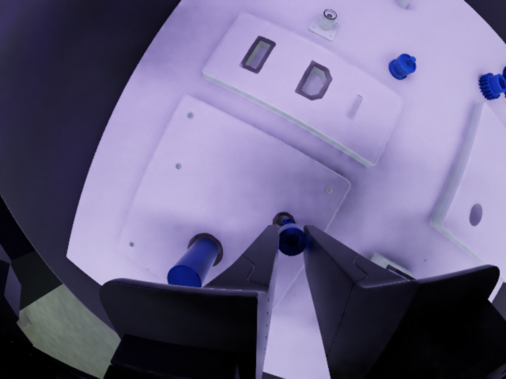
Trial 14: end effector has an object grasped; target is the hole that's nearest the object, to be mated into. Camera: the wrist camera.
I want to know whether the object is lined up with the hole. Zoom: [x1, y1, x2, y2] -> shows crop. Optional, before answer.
[230, 150, 330, 250]
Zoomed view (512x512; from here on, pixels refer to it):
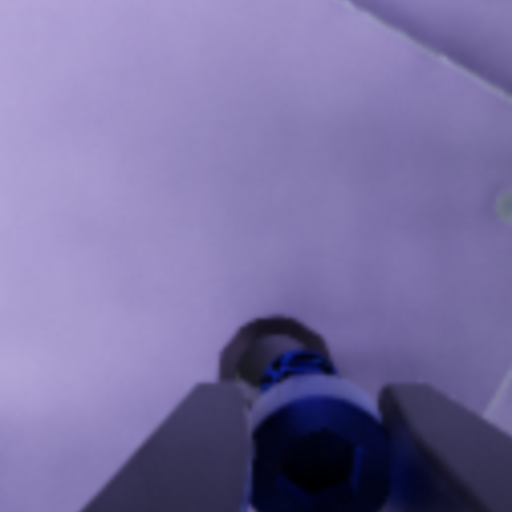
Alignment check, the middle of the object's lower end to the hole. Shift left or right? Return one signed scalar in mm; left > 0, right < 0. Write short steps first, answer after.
Leading end at (300, 386), hole at (275, 373)
Gap along the axis ≈ 8.1 mm
Pushed straight in, it lands at (293, 368)
Its miss has a component of 17.9 px right
Scale that way ≈ 9.04 px/mm
Offset = 17.9 / 9.04 = 2.0 mm
Answer: 2.0
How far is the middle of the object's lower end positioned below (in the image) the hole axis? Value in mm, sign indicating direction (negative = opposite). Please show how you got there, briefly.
Leading end at (300, 386), hole at (275, 373)
Gap along the axis ≈ 8.1 mm
Pushed straight in, it lands at (293, 368)
Its miss has a component of 5.3 px up in the image
Scale that way ≈ 8.76 px/mm
Offset = 5.3 / 8.76 = 0.6 mm
Answer: -0.6
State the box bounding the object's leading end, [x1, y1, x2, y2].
[261, 347, 340, 424]
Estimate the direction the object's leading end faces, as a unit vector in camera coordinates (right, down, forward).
[0.10, -0.10, 0.99]
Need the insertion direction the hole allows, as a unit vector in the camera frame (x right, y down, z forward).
[0.05, -0.10, 0.99]
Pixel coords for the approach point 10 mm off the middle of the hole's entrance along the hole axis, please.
(283, 396)
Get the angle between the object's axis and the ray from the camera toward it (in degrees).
15 deg
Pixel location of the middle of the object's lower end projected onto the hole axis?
(281, 391)
